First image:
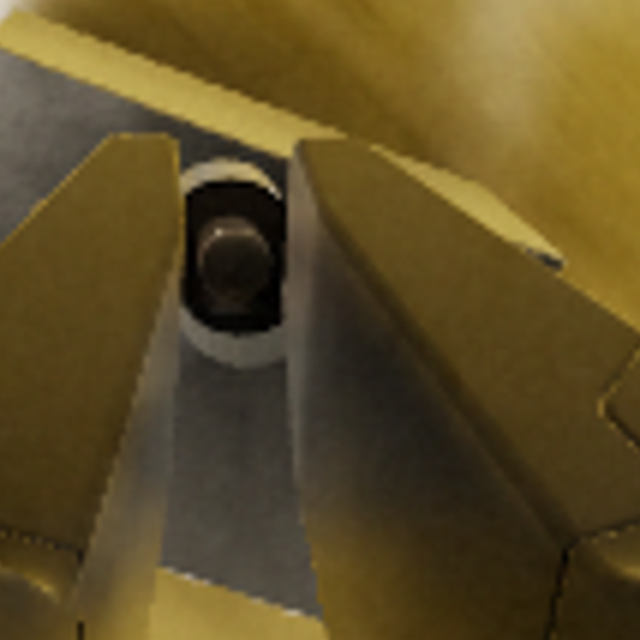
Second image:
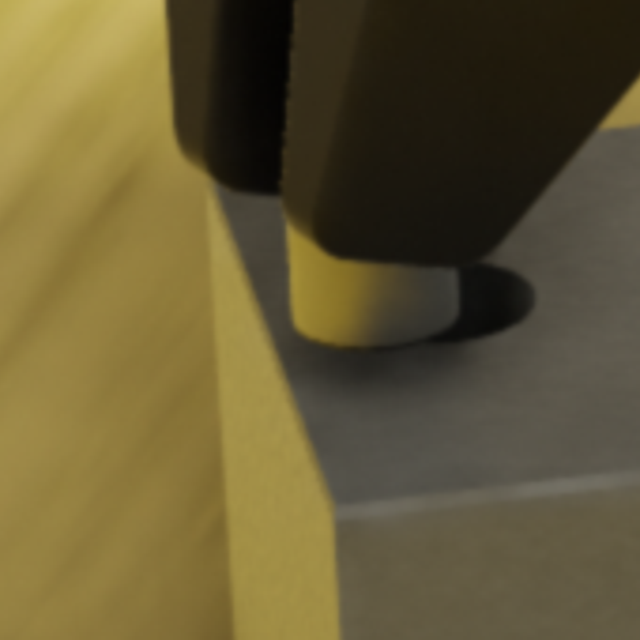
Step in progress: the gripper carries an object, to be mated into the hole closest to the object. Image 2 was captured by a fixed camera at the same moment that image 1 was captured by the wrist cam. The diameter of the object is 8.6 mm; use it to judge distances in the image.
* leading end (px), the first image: (221, 223)
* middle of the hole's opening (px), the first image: (249, 293)
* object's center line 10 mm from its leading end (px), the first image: (232, 256)
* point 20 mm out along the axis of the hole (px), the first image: (270, 371)
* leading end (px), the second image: (376, 320)
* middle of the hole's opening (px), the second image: (438, 301)
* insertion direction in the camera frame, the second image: [0.06, 0.94, 0.35]
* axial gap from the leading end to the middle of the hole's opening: 1.1 mm
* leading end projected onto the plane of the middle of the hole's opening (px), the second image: (377, 339)
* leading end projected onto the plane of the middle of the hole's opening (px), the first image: (220, 221)

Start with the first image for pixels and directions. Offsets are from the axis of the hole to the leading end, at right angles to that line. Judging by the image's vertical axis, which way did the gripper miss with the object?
Up

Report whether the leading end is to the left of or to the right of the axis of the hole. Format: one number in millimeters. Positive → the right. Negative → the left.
-2.0

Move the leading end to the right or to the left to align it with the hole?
right
